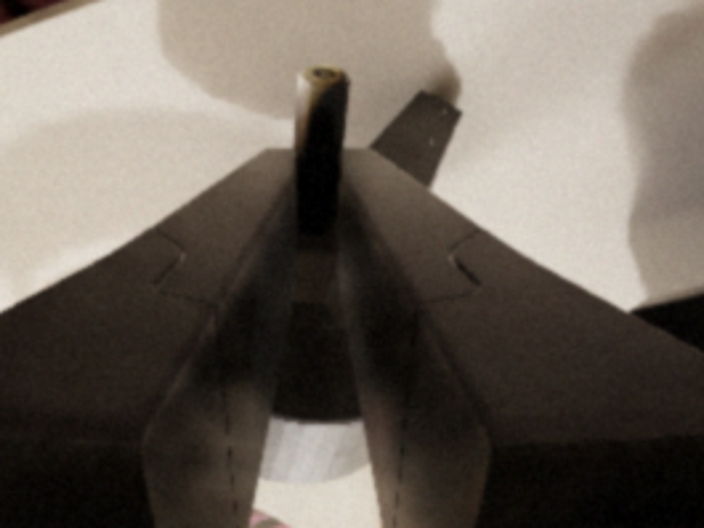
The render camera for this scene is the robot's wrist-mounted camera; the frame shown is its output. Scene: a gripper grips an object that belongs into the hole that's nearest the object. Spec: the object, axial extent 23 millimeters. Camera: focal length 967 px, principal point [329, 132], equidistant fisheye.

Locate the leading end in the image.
[311, 225]

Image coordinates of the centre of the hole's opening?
[316, 288]

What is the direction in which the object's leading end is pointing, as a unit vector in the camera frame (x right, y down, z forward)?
[-0.08, 0.85, 0.51]

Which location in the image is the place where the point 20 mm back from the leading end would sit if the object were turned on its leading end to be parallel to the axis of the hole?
[332, 135]

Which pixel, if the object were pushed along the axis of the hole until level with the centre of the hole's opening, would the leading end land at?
[306, 248]

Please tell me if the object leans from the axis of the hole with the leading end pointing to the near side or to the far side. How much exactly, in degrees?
Near side, 20.0 degrees

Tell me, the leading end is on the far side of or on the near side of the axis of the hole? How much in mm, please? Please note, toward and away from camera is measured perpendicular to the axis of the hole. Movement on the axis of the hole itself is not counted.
Far side, 5.8 mm

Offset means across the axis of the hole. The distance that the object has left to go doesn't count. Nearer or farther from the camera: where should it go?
nearer

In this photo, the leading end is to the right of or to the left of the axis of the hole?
Left
